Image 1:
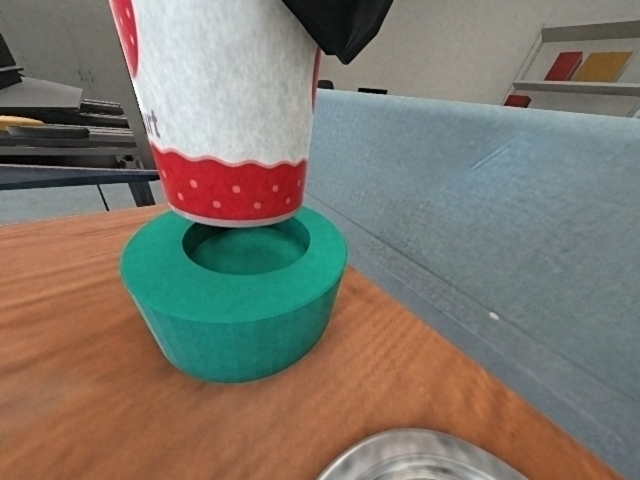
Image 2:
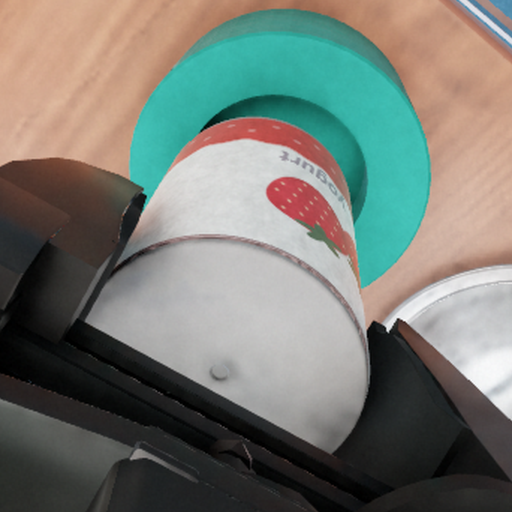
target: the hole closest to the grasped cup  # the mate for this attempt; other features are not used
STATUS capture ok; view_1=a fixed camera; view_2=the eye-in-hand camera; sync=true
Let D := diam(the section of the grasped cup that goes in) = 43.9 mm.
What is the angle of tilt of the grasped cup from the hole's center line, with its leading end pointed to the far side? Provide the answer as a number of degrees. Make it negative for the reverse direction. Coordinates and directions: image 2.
0.9
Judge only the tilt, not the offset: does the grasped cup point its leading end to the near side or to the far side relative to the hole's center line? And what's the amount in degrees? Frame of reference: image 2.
0.9° to the far side
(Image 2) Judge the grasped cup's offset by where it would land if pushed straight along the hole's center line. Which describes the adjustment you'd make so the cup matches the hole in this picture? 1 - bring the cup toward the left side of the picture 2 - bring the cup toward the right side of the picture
2
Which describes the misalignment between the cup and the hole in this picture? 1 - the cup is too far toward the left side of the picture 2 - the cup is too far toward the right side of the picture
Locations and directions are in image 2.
1
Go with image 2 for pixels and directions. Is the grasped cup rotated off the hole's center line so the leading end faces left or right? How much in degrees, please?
0.3° right
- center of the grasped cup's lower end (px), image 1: [242, 198]
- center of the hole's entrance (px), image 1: [252, 233]
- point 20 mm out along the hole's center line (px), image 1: [250, 184]
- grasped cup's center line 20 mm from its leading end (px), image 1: [238, 136]
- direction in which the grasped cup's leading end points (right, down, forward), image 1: [-0.15, 0.83, 0.53]
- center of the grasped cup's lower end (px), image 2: [256, 203]
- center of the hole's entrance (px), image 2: [275, 182]
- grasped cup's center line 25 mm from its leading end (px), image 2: [244, 256]
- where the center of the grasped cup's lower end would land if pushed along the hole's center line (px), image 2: [261, 179]
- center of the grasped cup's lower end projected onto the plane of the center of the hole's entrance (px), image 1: [244, 230]
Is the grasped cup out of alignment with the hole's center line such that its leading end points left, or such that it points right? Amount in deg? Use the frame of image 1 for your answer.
0.3° left
